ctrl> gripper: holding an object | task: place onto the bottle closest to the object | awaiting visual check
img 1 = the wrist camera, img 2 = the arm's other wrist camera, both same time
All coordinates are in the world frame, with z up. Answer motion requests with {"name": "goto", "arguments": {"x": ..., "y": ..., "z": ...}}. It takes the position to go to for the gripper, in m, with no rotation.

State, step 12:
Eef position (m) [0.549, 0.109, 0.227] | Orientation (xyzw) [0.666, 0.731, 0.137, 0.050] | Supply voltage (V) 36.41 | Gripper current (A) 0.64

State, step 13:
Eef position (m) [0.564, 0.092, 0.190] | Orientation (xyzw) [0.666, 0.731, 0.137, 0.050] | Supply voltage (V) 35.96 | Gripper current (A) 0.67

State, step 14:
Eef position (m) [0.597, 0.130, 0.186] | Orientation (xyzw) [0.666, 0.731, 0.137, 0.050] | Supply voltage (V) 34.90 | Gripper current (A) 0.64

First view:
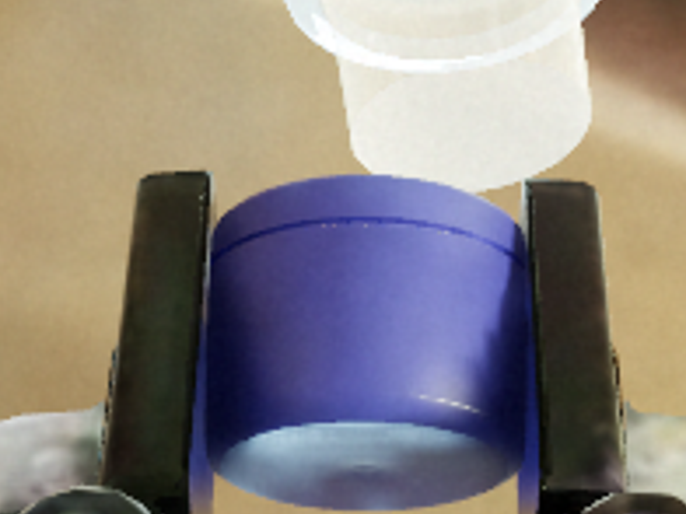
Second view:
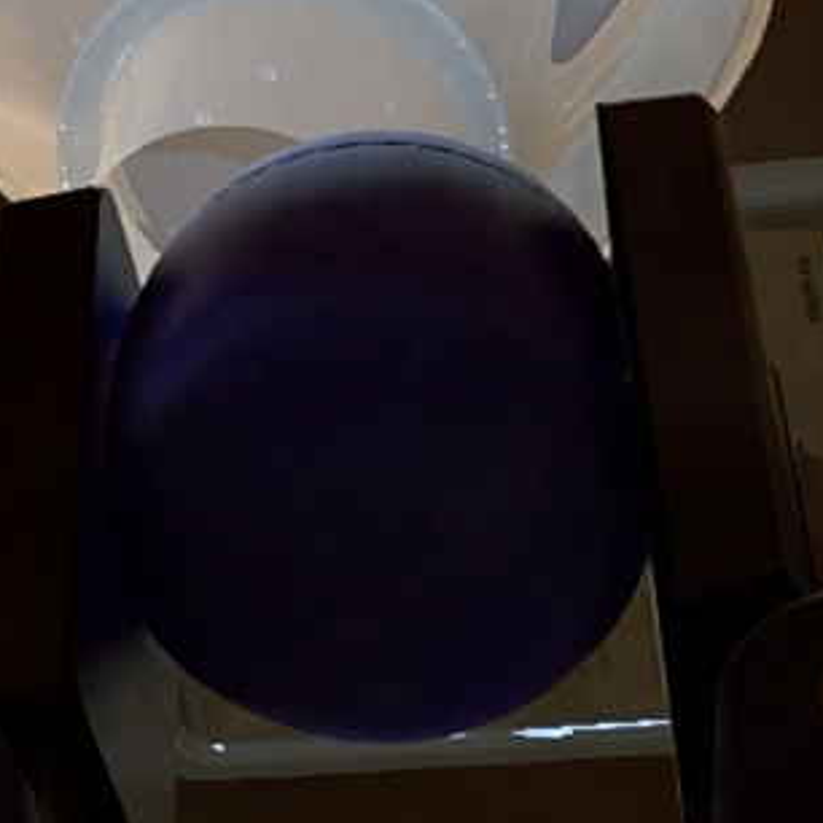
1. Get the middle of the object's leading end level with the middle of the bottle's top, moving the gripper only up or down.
{"name": "goto", "arguments": {"x": 0.597, "y": 0.130, "z": 0.175}}
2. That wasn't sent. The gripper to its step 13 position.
{"name": "goto", "arguments": {"x": 0.564, "y": 0.092, "z": 0.190}}
